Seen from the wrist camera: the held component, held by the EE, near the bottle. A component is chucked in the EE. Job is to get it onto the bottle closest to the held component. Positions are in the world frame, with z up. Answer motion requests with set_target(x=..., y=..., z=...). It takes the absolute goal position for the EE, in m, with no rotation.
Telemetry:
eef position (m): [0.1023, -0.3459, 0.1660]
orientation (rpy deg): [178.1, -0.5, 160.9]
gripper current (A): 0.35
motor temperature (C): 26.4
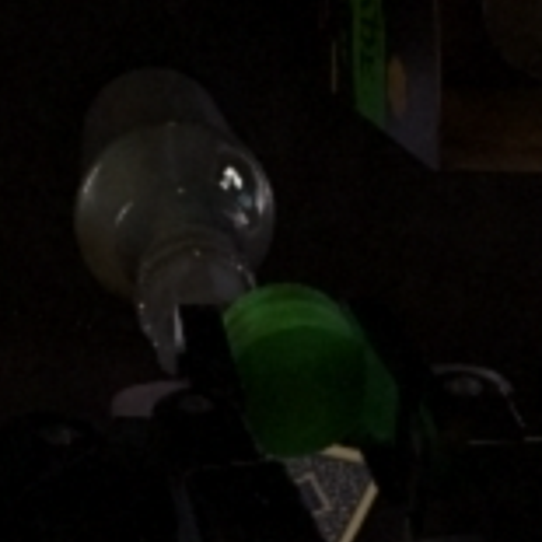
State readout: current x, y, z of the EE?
[0.1023, -0.3459, 0.1660]

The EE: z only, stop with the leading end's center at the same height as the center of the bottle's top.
set_target(x=0.1023, y=-0.3459, z=0.1584)

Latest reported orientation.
[178.1, -0.5, 160.9]
